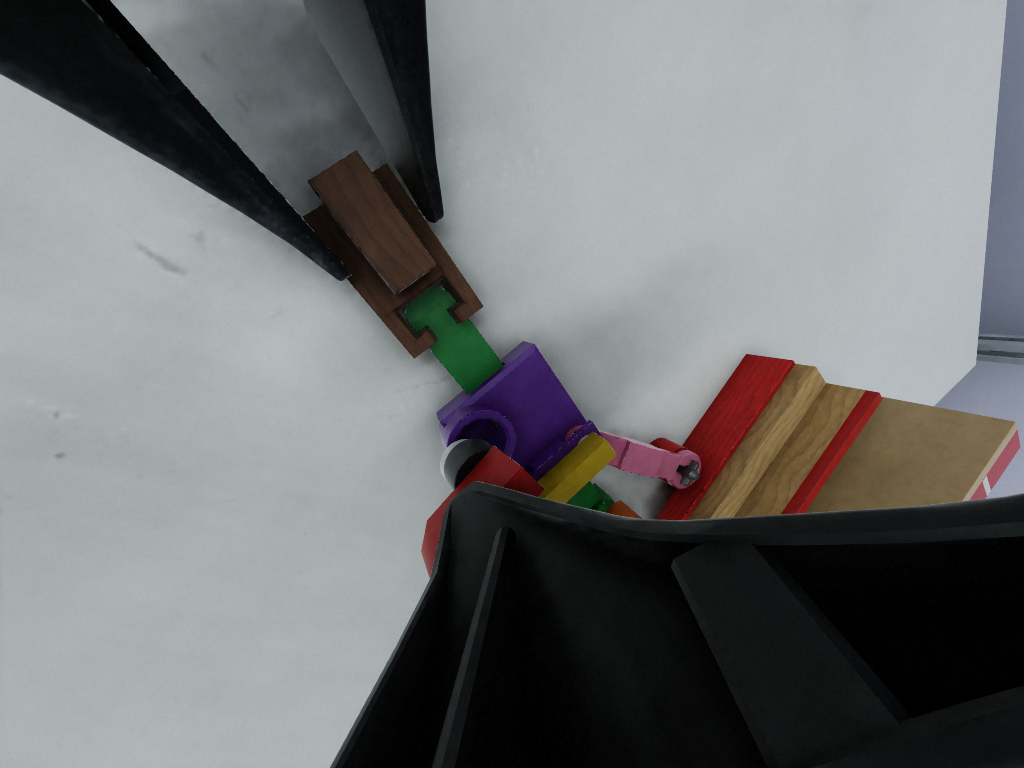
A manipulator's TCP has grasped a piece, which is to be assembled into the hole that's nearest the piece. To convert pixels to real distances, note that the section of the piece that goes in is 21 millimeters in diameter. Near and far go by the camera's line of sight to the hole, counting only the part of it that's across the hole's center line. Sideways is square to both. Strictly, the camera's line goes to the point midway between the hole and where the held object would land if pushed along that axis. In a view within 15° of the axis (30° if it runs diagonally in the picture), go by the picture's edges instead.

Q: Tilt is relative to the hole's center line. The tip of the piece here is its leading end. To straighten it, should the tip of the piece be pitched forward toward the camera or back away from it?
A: The tip should be pitched forward toward the camera.

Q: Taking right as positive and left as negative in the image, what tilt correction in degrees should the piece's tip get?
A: 8°

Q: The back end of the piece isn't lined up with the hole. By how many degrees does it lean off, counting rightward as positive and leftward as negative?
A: +8°

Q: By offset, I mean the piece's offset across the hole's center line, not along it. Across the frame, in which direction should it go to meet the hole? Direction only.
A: right

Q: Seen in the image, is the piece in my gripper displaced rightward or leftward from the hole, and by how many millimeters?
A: Leftward, 12.0 mm
